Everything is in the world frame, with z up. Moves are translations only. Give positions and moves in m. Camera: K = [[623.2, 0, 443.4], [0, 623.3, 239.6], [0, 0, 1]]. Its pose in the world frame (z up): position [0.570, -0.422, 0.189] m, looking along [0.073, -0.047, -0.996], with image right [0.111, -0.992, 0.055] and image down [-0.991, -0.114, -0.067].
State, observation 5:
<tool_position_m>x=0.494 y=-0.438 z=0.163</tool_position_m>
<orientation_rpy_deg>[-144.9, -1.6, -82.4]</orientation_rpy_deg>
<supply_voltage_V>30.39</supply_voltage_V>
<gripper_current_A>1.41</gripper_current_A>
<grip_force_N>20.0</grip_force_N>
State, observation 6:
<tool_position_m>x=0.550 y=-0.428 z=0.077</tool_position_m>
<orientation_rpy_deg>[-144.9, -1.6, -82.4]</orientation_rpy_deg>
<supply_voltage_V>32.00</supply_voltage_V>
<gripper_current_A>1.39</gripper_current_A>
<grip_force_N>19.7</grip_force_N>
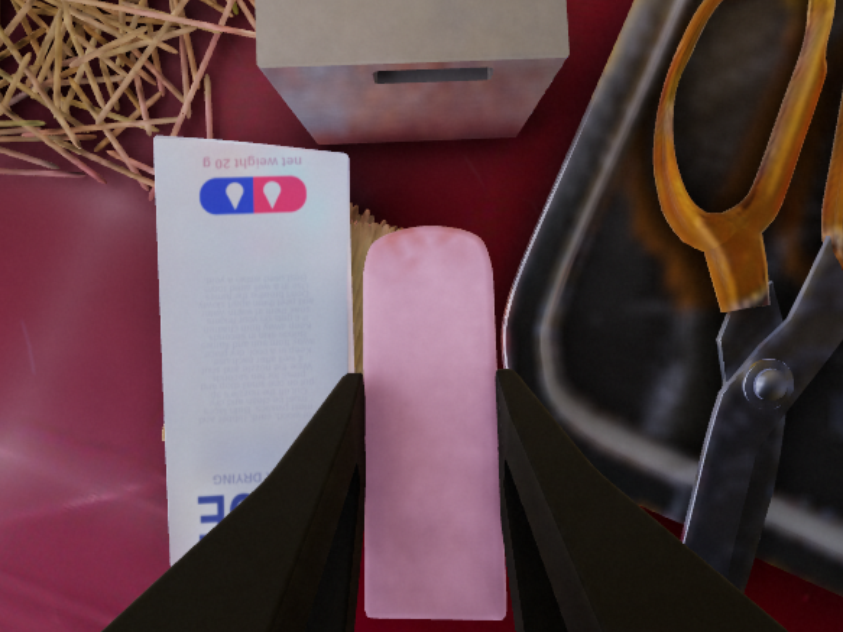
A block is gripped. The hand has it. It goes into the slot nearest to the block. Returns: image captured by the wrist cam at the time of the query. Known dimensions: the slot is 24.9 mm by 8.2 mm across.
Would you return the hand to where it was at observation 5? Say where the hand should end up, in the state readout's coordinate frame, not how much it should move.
x=0.494 y=-0.438 z=0.163

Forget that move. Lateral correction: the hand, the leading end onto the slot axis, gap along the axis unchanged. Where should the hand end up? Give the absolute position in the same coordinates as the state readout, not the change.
x=0.550 y=-0.431 z=0.066
